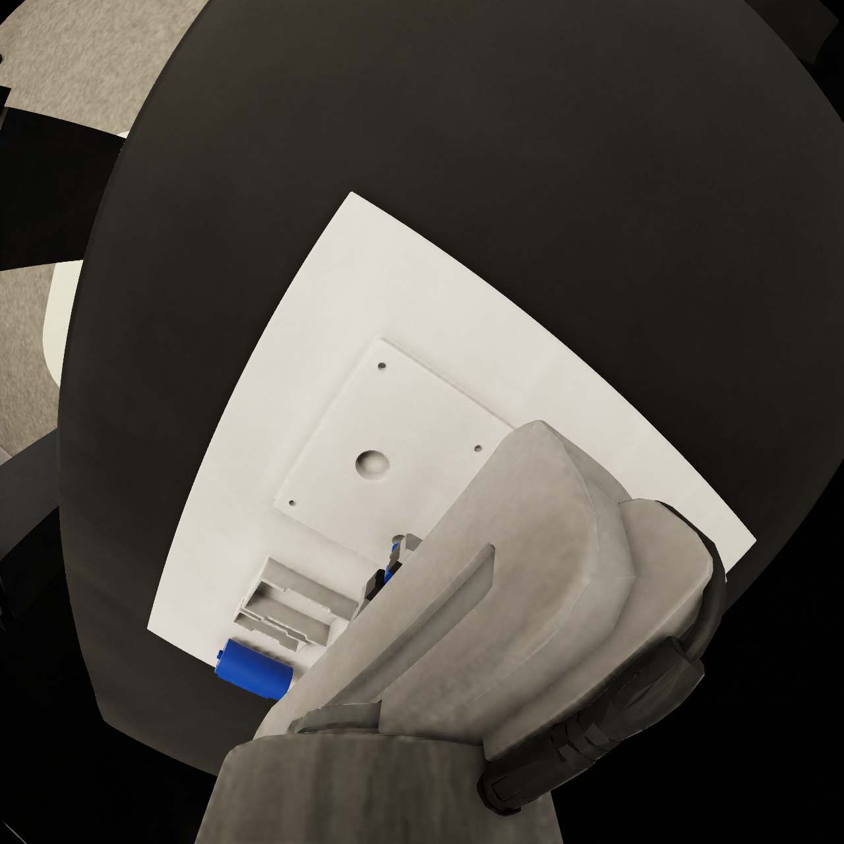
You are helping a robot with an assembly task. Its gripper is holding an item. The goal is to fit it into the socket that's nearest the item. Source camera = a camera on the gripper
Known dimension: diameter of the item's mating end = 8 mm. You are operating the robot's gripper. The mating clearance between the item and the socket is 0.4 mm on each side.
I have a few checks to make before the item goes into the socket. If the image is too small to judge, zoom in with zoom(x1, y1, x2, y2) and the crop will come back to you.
zoom(360, 480, 460, 580)
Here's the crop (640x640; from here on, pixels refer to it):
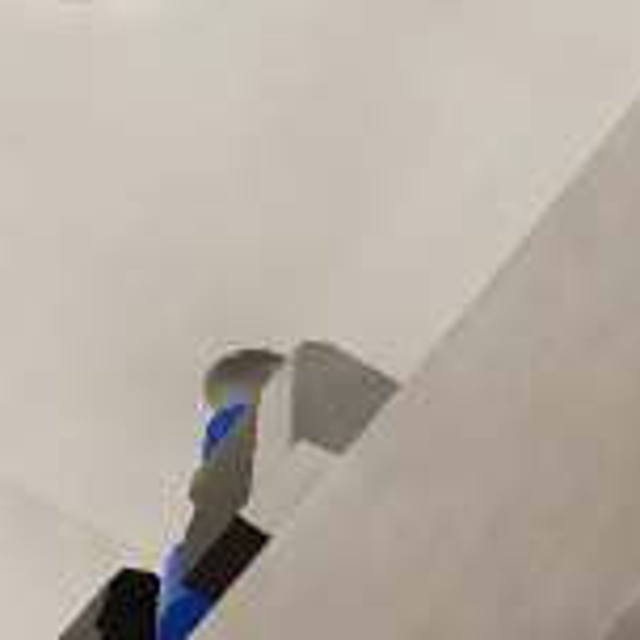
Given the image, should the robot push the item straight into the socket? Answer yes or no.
No. Tilt the item's rear end 7° further from the camera, pivoting on its leading end. Shift the item 2.0 mm further from the camera. Then guide it straight in.
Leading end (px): [251, 442]
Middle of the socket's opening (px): [256, 390]
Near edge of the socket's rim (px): [258, 351]
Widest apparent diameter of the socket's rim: 102 px
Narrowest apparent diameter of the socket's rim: 77 px
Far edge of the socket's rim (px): [254, 429]
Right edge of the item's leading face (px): [300, 444]
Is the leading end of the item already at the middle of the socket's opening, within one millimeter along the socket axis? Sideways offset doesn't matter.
No
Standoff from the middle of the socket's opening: 9.3 mm
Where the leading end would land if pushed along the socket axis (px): [255, 373]
